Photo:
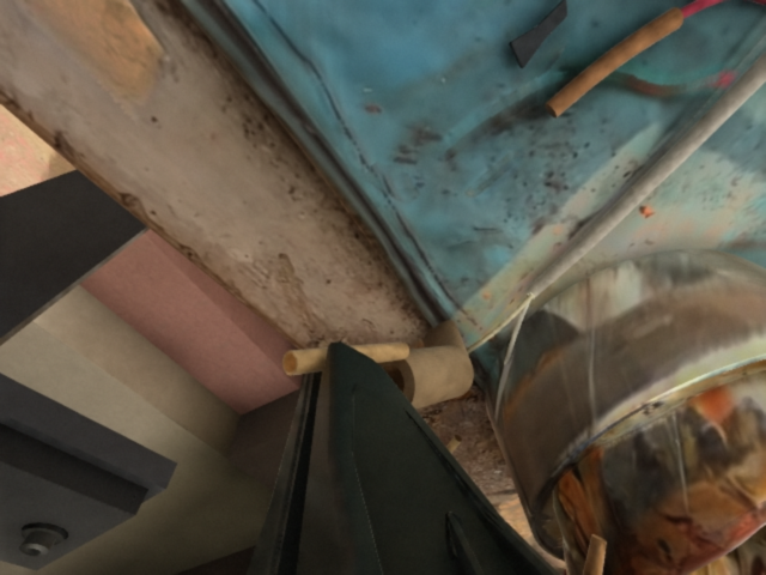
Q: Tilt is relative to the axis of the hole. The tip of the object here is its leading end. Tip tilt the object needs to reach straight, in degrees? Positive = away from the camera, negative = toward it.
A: -5°
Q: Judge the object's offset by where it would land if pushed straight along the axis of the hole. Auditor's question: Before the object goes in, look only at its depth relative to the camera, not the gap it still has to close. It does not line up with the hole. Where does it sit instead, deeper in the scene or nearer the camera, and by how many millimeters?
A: Nearer the camera, 7.2 mm
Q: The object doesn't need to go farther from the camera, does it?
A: Yes, it does.
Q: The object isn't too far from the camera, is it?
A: No, it isn't.
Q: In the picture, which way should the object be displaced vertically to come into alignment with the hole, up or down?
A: Down
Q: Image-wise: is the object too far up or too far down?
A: Too far up
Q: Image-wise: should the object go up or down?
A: Down
